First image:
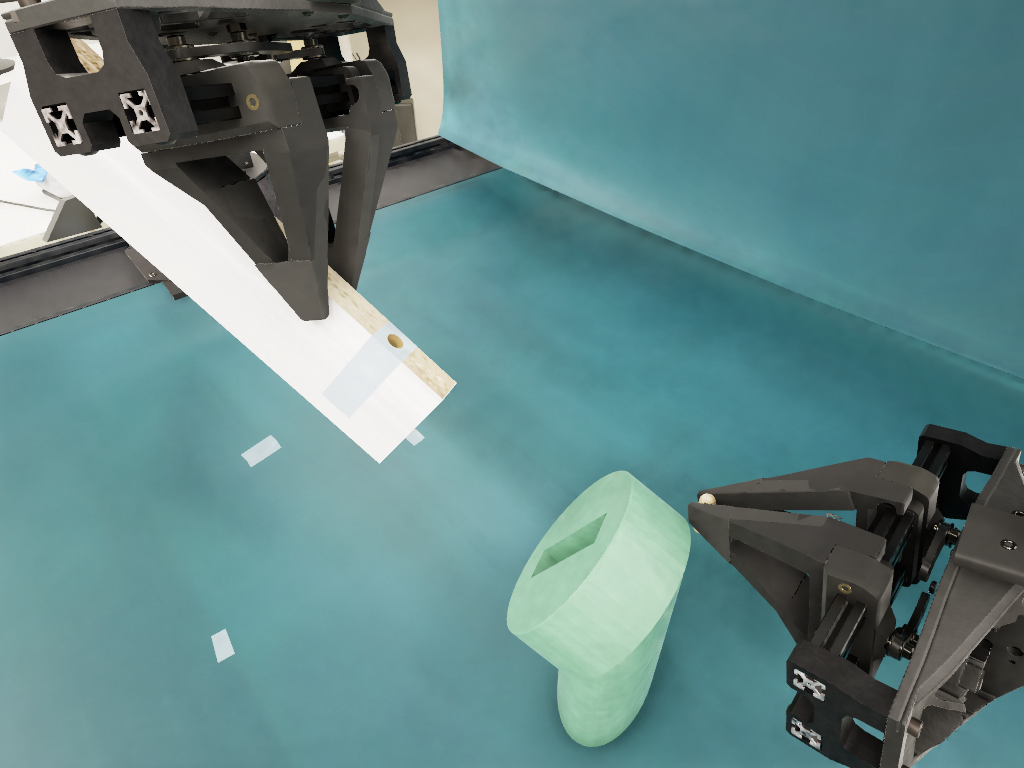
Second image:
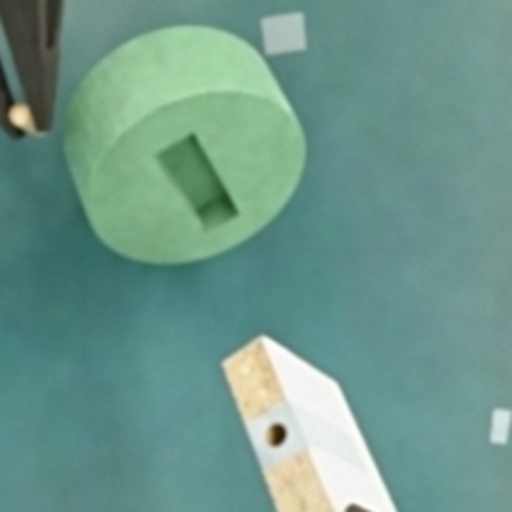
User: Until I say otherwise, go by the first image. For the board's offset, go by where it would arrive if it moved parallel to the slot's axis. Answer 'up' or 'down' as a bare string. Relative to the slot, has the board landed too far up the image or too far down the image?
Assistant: up
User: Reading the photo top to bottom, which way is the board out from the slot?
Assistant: Toward the top
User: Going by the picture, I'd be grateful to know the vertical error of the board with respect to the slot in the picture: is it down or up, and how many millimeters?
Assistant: Up, 1.1 mm
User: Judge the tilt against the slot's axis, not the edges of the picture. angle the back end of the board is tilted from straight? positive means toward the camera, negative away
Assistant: +3°
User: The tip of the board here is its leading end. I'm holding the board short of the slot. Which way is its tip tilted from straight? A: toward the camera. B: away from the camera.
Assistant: B
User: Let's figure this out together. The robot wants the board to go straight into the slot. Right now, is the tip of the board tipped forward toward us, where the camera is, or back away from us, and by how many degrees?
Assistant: Back away from us, 3 degrees.
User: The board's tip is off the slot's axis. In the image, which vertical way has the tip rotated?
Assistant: Down
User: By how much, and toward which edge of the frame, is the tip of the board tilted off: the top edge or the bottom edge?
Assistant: 3° toward the bottom edge
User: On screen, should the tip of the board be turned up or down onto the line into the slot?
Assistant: up
